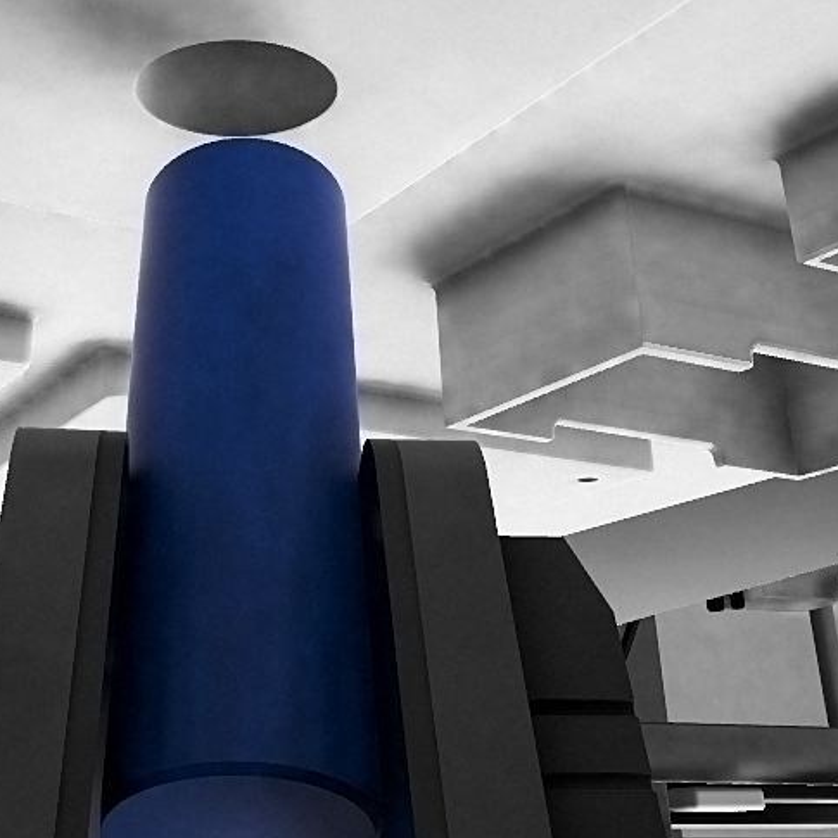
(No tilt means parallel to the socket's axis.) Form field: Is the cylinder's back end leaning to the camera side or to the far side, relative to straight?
The back end leans 22° to the camera side.
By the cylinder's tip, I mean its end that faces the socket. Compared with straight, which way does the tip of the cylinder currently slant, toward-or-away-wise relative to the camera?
Away from the camera
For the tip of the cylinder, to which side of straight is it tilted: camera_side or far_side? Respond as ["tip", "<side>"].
["tip", "far_side"]
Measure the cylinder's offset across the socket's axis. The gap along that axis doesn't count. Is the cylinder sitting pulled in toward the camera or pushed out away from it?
Pulled in toward the camera, 1 mm.
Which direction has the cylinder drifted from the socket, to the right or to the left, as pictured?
It has drifted to the right.
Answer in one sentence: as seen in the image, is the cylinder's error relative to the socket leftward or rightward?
Its error is rightward.
